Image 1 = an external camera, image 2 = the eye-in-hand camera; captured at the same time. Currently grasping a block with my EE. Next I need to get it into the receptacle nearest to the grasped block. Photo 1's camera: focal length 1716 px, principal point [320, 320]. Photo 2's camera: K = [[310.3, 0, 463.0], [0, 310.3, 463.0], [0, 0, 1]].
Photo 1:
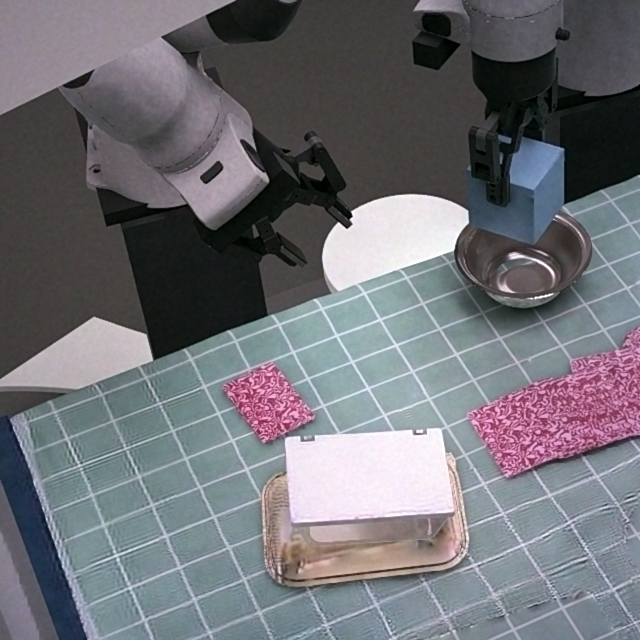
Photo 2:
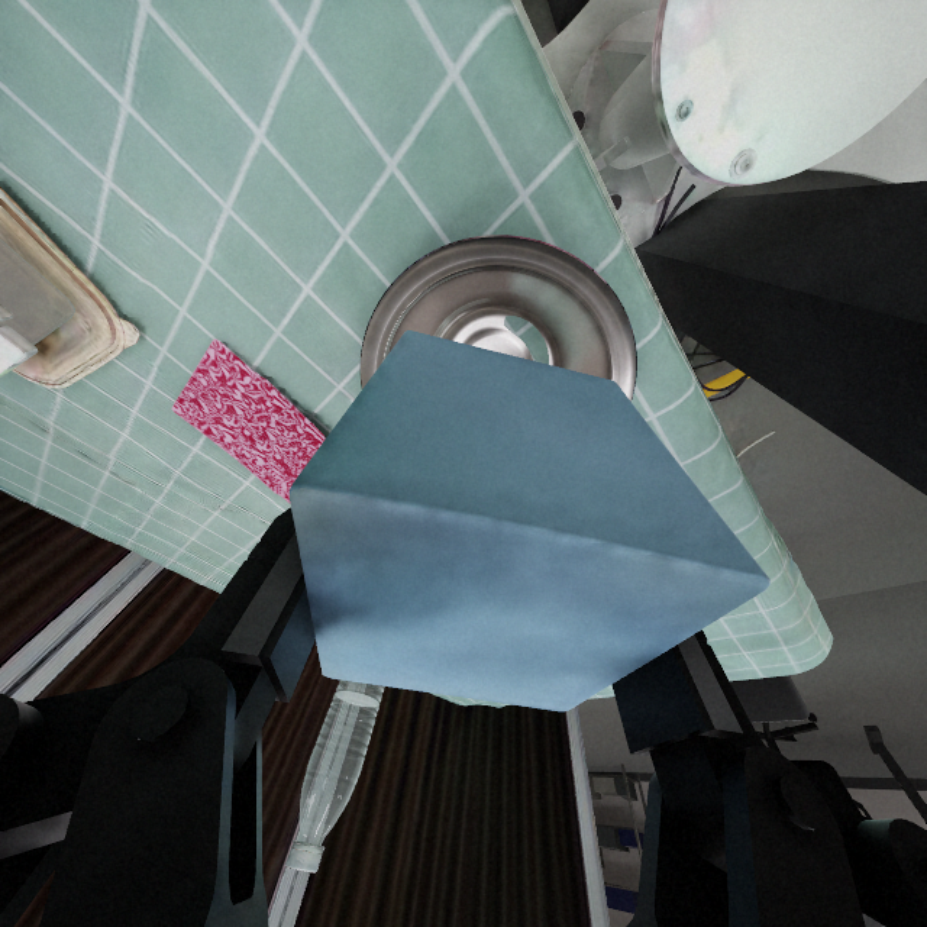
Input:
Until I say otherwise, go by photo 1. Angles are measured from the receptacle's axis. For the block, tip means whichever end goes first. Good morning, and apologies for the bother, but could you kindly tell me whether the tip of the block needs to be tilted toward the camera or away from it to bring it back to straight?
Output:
Away

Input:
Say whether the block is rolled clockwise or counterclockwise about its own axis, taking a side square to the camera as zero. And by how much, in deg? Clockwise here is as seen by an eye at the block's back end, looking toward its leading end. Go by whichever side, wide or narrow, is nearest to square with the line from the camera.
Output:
Clockwise, 27 deg
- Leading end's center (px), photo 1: [516, 214]
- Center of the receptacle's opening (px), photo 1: [522, 250]
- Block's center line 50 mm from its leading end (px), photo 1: [516, 174]
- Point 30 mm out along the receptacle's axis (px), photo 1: [522, 228]
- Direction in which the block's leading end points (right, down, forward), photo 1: [0.08, 0.72, 0.69]
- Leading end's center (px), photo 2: [485, 447]
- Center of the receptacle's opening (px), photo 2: [491, 401]
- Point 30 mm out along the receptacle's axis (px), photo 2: [488, 434]
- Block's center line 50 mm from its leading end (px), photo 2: [484, 564]
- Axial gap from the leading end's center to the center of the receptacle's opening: 48 mm
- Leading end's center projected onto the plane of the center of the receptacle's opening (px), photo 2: [491, 391]
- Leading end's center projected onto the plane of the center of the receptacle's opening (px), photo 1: [517, 249]
